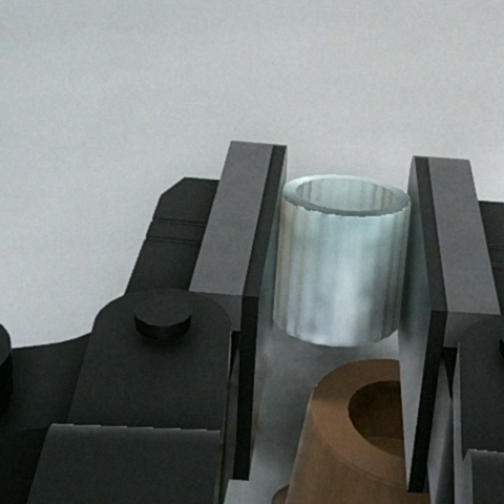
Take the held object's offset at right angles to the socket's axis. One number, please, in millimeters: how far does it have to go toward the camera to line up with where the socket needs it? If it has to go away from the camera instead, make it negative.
-7 mm
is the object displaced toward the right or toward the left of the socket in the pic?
toward the left
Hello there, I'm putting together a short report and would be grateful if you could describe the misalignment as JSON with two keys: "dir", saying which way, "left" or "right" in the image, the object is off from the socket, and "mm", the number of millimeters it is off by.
{"dir": "left", "mm": 12}
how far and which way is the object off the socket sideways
12 mm left
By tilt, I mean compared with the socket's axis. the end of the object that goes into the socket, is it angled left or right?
right
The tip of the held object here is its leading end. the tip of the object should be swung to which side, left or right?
left
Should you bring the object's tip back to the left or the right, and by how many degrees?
The left, 8°
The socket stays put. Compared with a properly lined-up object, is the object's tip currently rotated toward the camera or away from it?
The tip is rotated 9° toward the camera.
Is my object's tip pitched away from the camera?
No.
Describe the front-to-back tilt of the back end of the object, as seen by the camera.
Leaning away from the camera
